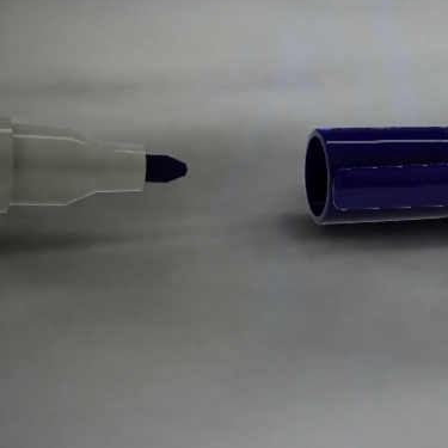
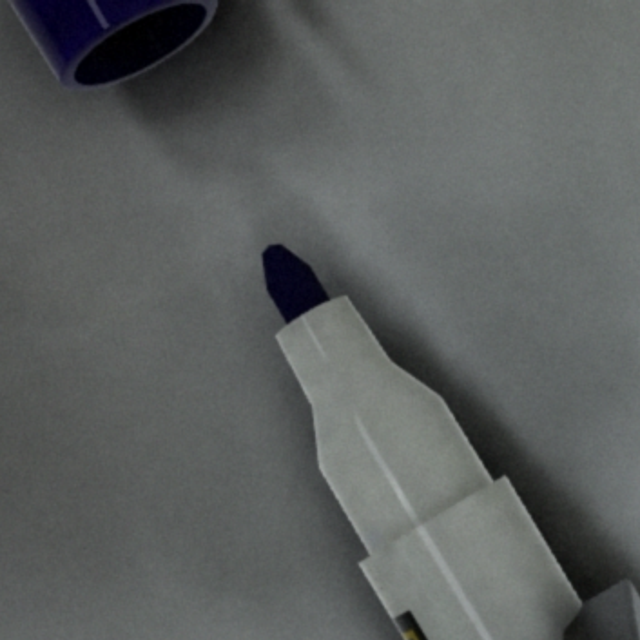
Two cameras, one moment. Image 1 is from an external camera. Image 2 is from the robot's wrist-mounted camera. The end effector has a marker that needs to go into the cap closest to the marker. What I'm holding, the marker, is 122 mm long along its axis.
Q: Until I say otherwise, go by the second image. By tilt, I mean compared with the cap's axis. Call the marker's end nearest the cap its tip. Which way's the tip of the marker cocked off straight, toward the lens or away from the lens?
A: Away

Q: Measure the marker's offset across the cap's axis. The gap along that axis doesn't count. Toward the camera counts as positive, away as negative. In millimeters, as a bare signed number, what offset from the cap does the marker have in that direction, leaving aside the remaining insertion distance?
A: 2.1
